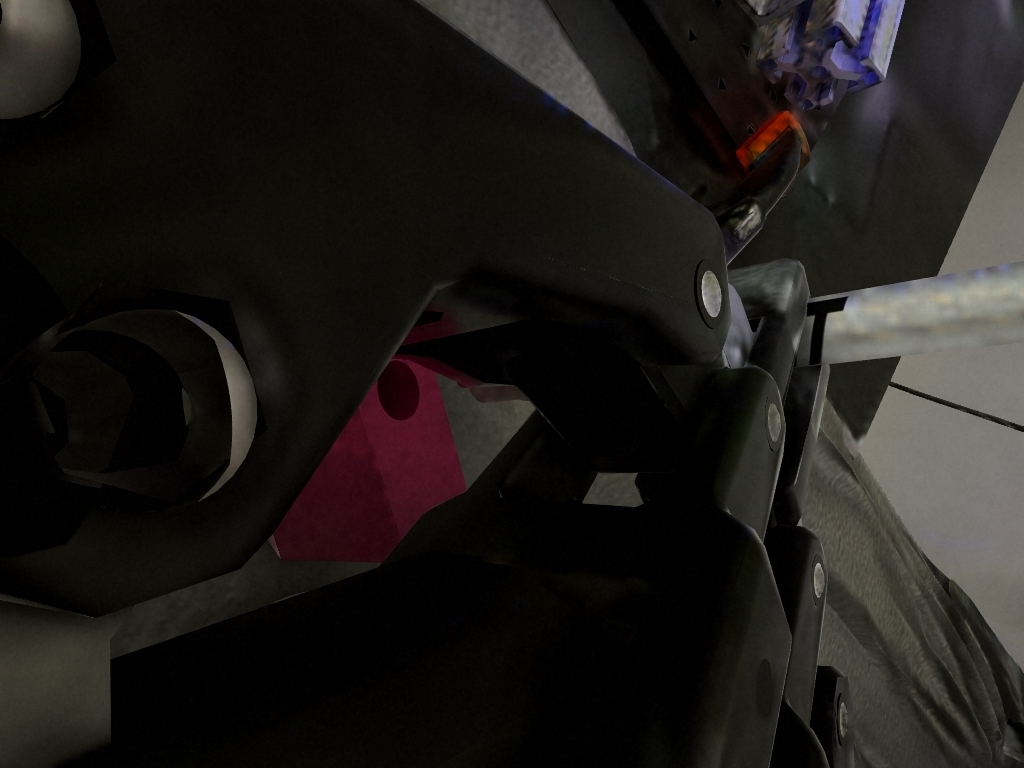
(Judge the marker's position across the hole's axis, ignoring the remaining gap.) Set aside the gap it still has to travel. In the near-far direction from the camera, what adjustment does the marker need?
Move it nearer the camera.

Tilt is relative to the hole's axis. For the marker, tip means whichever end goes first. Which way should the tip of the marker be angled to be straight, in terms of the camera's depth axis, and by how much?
Toward the camera, 5°

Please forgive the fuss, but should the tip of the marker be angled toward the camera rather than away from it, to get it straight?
Yes
